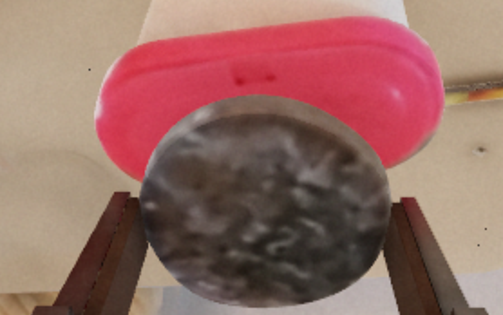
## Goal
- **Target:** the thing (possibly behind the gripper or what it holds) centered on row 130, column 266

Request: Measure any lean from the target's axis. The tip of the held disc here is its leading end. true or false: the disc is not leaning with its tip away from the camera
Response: false
